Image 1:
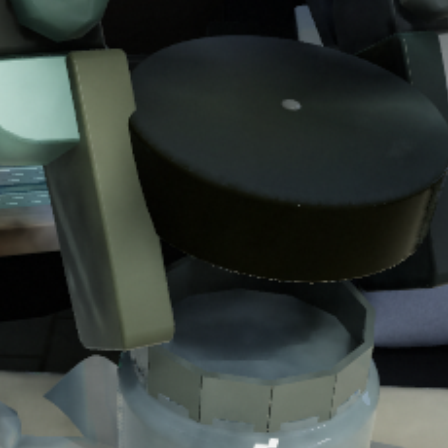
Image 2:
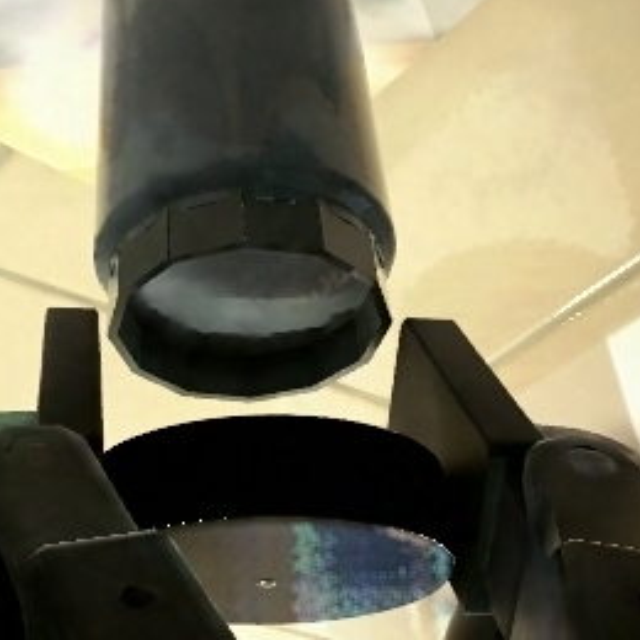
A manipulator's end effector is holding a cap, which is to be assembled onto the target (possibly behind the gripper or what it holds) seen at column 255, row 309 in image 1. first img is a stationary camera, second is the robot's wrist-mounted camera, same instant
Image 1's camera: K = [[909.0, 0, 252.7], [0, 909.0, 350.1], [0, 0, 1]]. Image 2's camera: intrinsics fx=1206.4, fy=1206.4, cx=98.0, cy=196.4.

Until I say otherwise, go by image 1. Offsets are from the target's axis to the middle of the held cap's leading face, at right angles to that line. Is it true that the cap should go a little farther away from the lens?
Yes

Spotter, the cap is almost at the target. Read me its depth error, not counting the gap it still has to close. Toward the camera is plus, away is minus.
+1 mm

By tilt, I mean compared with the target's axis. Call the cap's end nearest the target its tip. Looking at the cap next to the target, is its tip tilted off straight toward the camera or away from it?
Its tip is tilted off away from the camera.

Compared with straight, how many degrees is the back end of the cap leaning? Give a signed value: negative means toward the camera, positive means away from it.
-6°

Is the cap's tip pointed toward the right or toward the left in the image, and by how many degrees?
Toward the left, 5°

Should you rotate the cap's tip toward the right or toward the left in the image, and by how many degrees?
Toward the right, 5°

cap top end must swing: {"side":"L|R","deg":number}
{"side":"L","deg":5}

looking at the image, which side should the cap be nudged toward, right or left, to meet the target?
left
